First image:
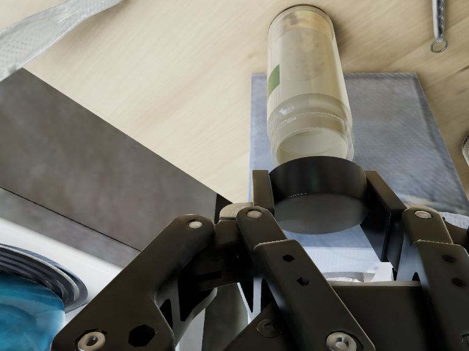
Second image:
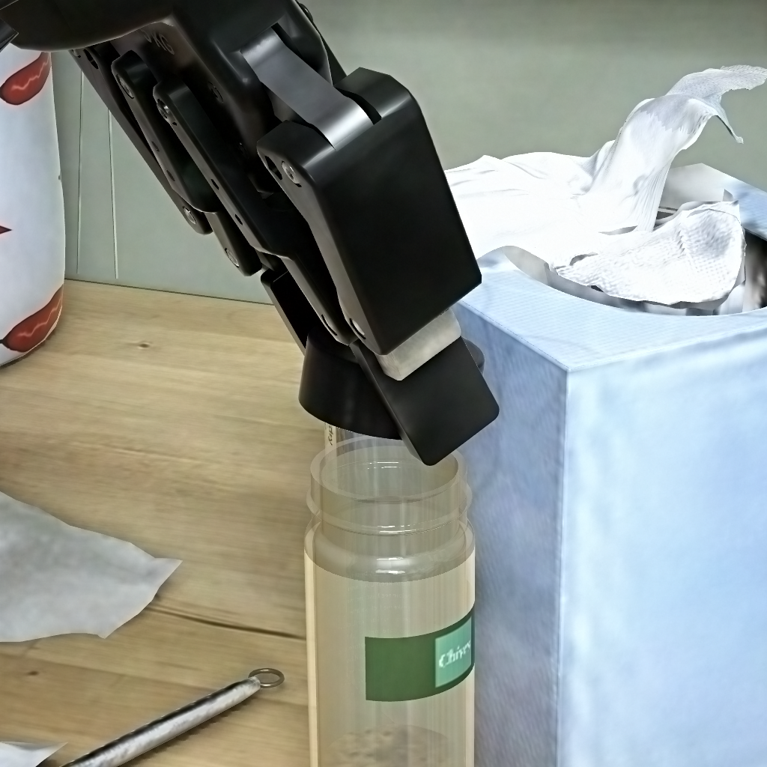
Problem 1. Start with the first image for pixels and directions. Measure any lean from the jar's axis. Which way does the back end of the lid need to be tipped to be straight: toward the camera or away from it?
The back end needs to be tipped toward the camera.
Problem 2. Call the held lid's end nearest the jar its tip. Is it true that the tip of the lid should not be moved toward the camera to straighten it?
Yes
